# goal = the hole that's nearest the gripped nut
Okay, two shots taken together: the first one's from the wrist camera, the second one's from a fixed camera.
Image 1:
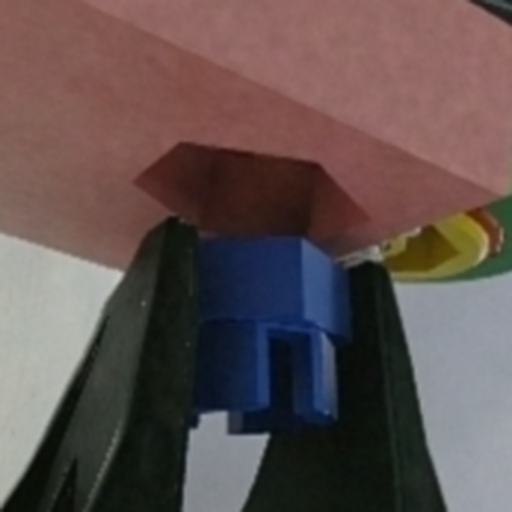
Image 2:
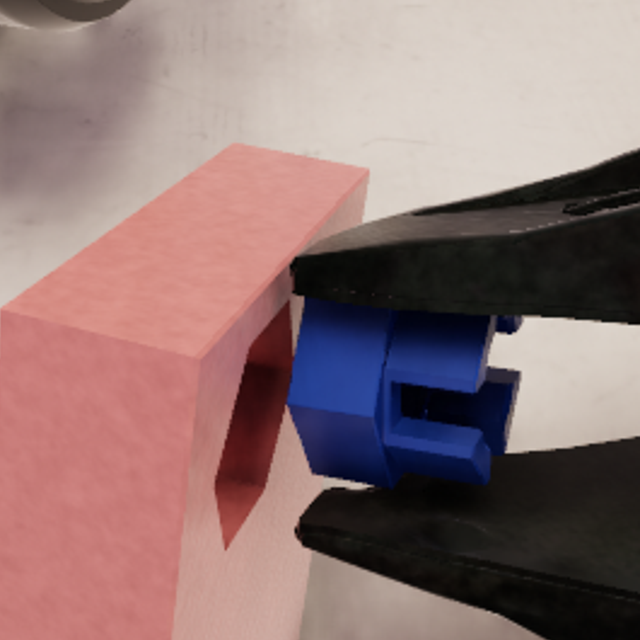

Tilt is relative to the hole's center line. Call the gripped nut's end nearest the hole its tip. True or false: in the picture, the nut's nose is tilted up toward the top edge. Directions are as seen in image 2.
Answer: False

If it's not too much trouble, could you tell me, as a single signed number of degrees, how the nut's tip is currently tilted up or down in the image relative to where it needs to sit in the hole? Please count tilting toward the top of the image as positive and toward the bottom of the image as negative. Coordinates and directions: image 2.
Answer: -4.9°

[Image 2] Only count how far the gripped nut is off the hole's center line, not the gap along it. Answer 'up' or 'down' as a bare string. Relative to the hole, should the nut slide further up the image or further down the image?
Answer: down

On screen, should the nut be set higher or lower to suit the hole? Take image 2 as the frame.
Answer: lower

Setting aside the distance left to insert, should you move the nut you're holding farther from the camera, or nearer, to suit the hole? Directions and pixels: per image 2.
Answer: Nearer

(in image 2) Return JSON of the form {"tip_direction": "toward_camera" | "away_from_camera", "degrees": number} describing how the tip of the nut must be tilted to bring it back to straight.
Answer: {"tip_direction": "toward_camera", "degrees": 9.5}

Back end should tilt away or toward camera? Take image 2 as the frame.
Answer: away

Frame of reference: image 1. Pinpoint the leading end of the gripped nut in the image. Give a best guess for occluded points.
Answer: [243, 271]

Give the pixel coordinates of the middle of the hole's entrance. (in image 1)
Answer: [250, 200]

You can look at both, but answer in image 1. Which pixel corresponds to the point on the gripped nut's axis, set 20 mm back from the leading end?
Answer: [245, 395]

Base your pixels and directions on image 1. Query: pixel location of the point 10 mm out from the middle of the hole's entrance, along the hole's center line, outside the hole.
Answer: [238, 264]

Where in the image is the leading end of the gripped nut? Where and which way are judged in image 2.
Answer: [331, 357]

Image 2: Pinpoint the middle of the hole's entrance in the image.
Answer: [257, 424]

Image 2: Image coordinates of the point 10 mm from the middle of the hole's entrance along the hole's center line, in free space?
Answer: [328, 442]

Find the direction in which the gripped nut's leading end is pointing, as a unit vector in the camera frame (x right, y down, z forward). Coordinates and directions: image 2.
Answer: [-0.90, -0.12, 0.43]

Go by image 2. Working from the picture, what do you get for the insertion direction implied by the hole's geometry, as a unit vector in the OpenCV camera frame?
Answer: [-0.93, -0.22, 0.28]

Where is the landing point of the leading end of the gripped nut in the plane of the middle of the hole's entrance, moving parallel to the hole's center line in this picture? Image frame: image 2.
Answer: [288, 346]

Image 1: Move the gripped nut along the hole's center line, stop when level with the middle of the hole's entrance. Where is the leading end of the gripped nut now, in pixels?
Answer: [250, 234]
